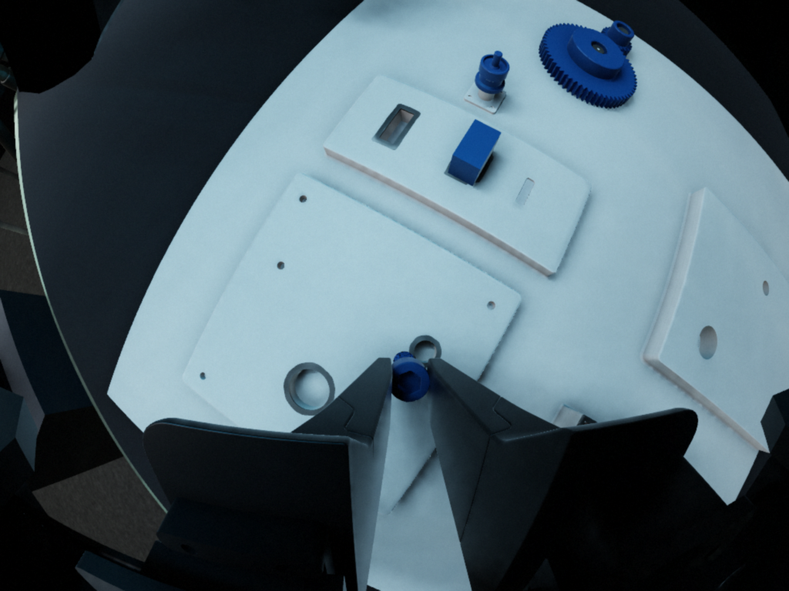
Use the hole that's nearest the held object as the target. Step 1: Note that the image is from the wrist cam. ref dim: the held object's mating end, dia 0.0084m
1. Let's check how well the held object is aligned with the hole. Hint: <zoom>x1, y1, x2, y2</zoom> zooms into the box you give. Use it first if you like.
<zoom>360, 320, 470, 430</zoom>
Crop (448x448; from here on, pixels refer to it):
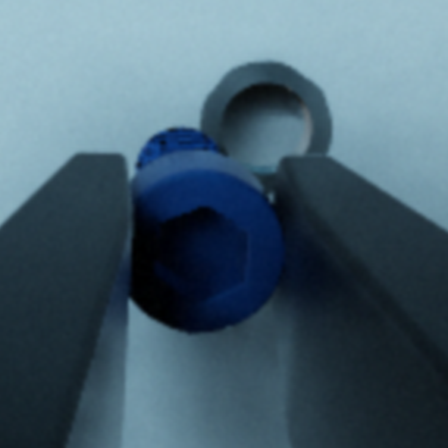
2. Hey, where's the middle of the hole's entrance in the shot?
(266, 128)
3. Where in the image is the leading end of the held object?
(179, 168)
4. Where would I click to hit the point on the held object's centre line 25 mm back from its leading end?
(199, 236)
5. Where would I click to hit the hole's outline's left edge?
(219, 128)
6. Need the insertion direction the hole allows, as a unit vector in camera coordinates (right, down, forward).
[0.04, 0.10, 0.99]
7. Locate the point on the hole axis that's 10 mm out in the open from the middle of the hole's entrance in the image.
(272, 135)
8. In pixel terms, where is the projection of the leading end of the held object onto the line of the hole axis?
(267, 130)
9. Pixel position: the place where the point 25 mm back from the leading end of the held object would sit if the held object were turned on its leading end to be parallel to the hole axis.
(176, 198)
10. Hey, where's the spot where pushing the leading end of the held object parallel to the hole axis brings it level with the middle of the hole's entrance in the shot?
(179, 166)
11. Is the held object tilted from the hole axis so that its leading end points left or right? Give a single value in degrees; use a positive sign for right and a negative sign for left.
-4
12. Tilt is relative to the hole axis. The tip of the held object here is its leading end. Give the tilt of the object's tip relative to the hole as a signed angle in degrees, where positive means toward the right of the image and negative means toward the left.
-4°
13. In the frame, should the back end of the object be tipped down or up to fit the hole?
up
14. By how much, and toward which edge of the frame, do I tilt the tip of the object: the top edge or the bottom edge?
7° toward the bottom edge
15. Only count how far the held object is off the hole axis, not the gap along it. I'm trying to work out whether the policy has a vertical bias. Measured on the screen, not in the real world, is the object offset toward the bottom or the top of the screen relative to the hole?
Bottom
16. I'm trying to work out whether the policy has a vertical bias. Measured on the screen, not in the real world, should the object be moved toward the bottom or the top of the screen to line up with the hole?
Top
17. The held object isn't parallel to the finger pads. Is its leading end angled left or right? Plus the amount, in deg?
right, 1°
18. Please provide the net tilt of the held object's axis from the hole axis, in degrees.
8°
